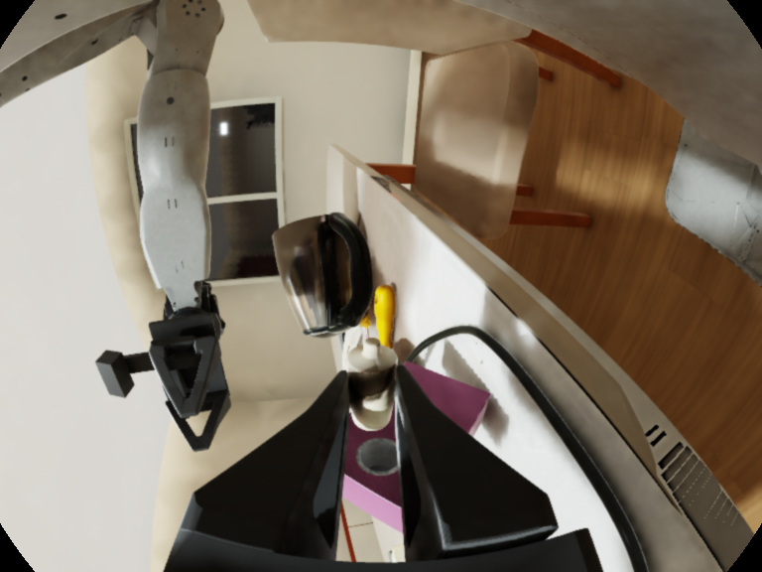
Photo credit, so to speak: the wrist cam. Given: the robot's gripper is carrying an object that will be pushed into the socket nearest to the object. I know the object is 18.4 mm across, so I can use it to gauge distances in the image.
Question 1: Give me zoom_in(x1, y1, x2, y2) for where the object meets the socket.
zoom_in(250, 280, 480, 510)
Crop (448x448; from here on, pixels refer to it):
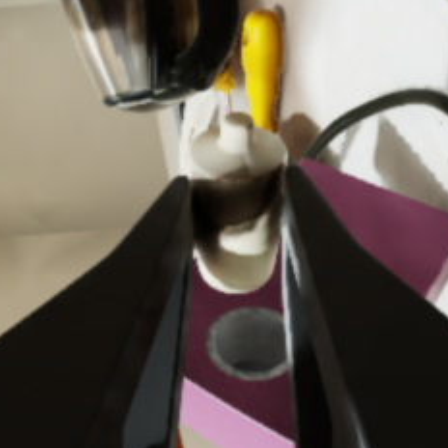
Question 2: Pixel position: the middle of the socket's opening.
[253, 342]
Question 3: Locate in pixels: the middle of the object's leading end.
[236, 268]
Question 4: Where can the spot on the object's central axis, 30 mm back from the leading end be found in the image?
[237, 158]
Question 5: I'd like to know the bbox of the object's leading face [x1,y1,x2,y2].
[198, 242, 273, 296]
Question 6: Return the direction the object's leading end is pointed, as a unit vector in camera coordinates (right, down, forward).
[-0.03, 0.92, 0.39]
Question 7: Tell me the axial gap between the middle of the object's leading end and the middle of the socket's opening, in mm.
30.4 mm
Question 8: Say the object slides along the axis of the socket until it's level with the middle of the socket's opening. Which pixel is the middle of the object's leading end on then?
[235, 347]
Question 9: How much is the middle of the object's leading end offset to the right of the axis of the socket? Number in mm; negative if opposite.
-4.5
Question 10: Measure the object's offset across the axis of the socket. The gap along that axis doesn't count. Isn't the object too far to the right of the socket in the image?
No
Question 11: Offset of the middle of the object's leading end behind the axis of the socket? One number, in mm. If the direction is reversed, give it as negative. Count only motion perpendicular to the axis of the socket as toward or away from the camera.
-2.0
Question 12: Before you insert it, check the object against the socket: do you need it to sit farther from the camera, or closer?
Farther
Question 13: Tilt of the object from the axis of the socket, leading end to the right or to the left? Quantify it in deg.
0 deg
